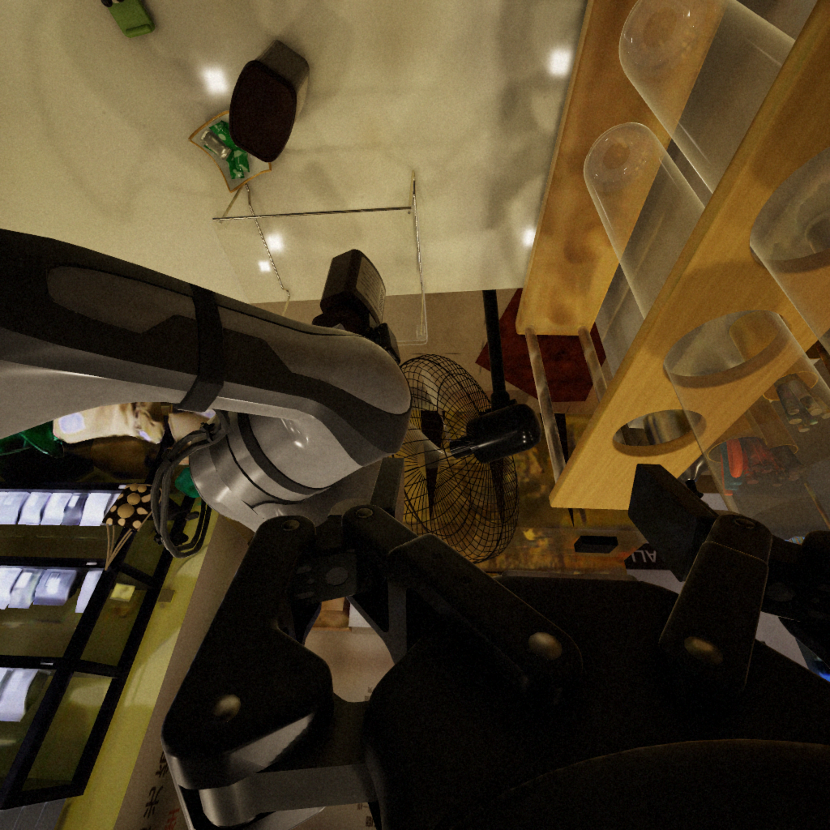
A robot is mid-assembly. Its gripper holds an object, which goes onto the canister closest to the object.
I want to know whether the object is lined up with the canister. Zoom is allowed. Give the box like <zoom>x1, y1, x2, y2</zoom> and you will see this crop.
<zoom>260, 250, 400, 390</zoom>
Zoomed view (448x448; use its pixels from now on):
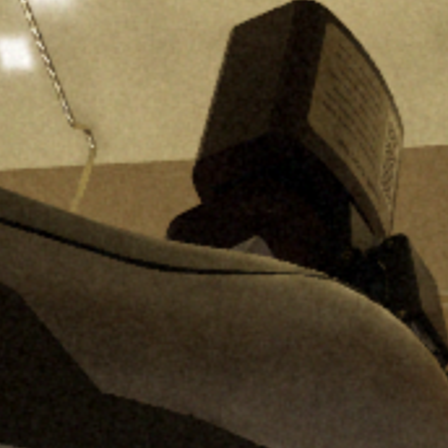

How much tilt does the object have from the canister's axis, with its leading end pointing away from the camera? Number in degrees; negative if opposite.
15.0

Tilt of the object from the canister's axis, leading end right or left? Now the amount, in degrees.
left, 1.1 degrees
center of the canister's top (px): (292, 224)
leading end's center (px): (278, 293)
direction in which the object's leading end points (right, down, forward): [-0.05, -0.63, 0.77]
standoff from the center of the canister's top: 43.3 mm
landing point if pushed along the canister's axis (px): (292, 224)
